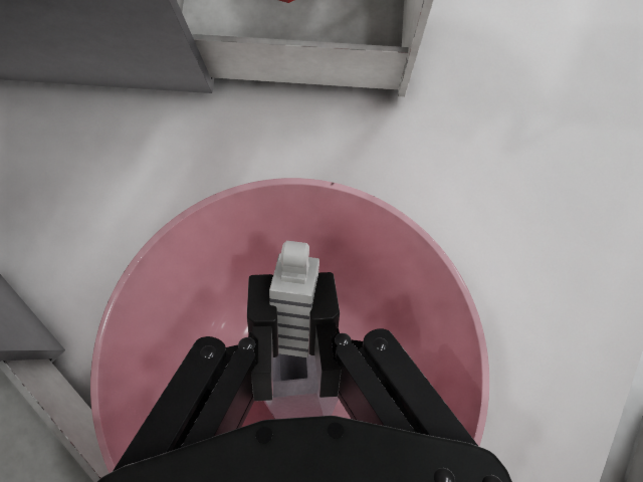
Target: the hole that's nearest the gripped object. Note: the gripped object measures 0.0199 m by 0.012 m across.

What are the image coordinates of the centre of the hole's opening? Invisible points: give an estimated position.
(288,353)
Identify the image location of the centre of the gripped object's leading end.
(294,328)
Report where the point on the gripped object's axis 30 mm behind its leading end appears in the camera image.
(295,268)
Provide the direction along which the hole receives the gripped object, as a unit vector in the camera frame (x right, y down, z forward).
[0.08, 0.56, 0.83]
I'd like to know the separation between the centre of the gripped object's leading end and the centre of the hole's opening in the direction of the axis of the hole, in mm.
38.6 mm
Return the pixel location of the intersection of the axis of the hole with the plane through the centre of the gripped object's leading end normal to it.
(273,309)
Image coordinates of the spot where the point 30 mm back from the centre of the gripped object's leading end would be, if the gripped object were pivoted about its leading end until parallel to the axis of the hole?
(281,283)
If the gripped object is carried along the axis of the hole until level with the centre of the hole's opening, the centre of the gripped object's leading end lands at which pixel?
(306,370)
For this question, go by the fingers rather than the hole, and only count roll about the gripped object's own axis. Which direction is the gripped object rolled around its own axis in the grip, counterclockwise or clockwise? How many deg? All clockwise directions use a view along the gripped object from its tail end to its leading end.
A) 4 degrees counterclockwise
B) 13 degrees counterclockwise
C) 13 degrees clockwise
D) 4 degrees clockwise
C
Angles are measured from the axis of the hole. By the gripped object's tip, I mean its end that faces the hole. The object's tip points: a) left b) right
a
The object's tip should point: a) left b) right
b
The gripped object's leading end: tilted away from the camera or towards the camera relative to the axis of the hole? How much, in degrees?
Towards, 7 degrees
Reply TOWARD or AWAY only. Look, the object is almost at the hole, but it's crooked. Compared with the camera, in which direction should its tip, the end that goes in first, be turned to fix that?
AWAY
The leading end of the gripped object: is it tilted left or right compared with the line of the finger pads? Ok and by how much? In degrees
0 degrees
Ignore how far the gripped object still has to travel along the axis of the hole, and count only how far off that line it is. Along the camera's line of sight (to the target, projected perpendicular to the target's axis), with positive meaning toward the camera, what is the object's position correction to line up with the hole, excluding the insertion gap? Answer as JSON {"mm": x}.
{"mm": -9.2}
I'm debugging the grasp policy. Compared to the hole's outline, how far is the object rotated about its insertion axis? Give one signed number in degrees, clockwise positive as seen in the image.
12°
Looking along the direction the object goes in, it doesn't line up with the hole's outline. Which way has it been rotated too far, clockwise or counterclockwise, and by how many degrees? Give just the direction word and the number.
clockwise 12
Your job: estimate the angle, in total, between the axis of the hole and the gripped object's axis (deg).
12 degrees
